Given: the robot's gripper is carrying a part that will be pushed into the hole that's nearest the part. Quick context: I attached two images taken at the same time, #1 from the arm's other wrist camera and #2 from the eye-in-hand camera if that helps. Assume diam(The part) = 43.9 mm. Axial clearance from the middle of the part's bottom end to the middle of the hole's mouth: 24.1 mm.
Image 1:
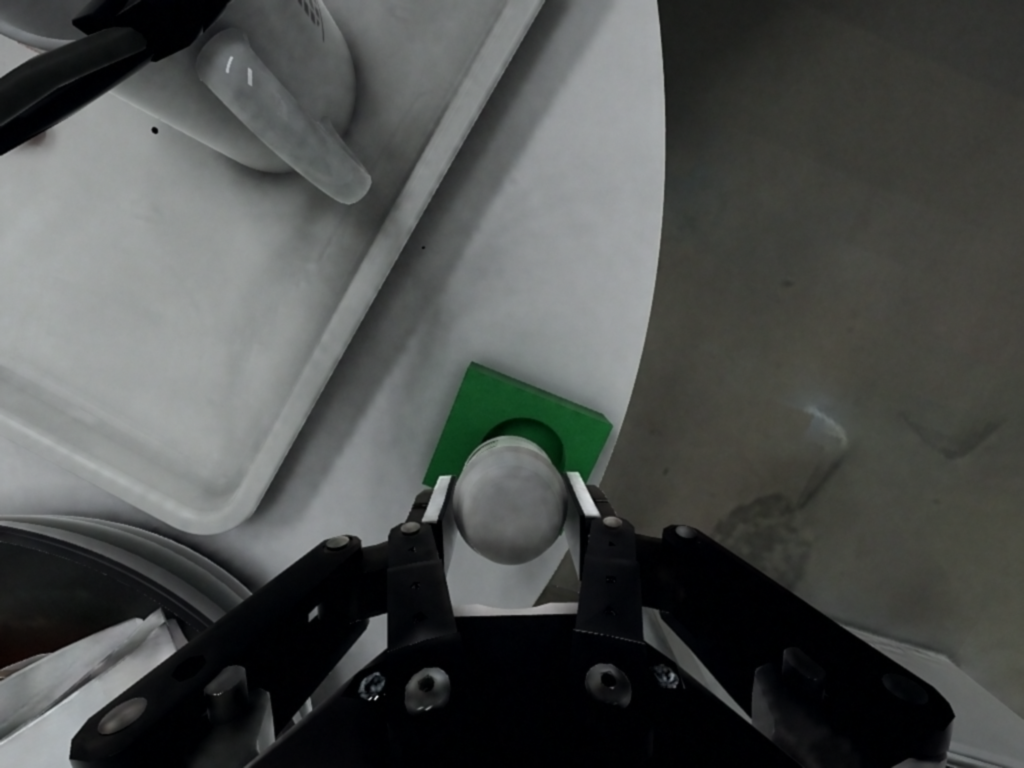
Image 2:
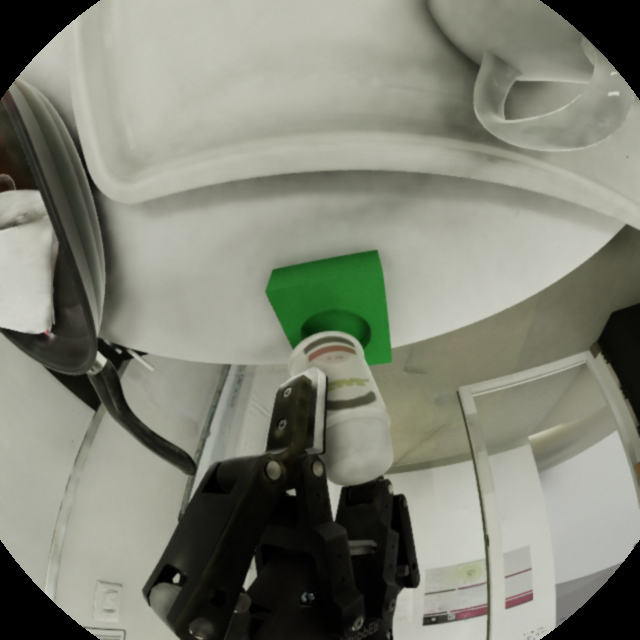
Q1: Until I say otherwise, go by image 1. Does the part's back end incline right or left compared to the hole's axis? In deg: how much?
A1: Right, 1°
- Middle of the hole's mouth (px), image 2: [335, 336]
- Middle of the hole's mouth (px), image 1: [521, 460]
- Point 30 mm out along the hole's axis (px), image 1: [523, 485]
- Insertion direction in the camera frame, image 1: [-0.01, -0.19, 0.98]
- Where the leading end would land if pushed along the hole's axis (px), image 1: [508, 463]
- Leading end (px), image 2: [326, 361]

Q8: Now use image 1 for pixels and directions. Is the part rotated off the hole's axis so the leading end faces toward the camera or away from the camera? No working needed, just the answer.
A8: Away

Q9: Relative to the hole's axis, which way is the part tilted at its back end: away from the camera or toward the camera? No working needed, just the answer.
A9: Toward
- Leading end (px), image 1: [508, 483]

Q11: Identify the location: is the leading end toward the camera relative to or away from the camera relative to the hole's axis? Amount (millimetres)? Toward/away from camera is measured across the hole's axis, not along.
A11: Away, 1.4 mm

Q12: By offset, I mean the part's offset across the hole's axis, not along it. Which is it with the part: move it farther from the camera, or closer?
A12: Move it closer to the camera, 1.4 mm.
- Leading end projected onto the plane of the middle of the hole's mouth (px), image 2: [327, 331]
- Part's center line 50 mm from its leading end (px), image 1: [510, 503]
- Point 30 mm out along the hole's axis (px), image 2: [335, 374]

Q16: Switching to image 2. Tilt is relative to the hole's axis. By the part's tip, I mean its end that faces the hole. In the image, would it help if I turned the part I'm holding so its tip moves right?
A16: Yes
